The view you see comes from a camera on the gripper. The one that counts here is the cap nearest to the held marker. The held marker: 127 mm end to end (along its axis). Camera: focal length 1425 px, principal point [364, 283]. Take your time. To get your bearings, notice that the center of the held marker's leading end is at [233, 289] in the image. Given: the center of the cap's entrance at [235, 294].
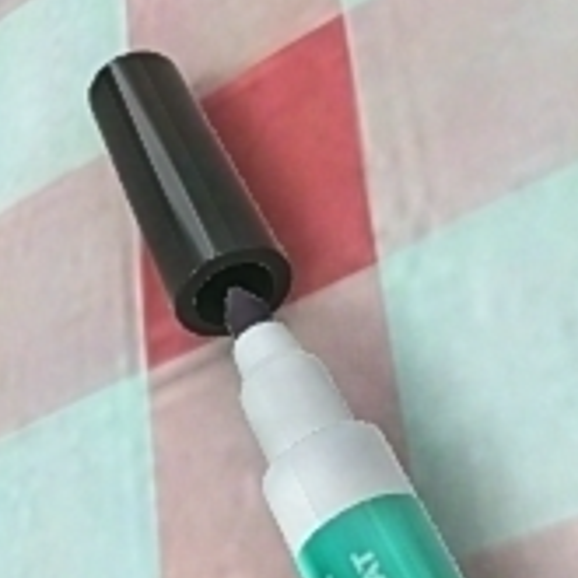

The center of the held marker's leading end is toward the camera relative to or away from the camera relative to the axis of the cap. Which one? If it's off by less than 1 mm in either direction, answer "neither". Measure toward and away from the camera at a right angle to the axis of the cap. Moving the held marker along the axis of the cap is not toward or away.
Toward
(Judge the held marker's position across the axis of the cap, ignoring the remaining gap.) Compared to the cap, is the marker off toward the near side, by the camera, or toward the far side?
Toward the near side, 9.8 mm.
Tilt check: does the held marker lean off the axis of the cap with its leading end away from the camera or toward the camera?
Toward
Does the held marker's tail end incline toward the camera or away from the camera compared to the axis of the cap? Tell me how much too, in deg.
Away, 4 degrees
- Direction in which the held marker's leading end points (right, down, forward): [-0.43, -0.72, 0.54]
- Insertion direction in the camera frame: [-0.39, -0.69, 0.60]
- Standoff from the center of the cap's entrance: 7.2 mm
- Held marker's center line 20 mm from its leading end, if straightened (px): [293, 413]
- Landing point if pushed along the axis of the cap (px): [213, 249]
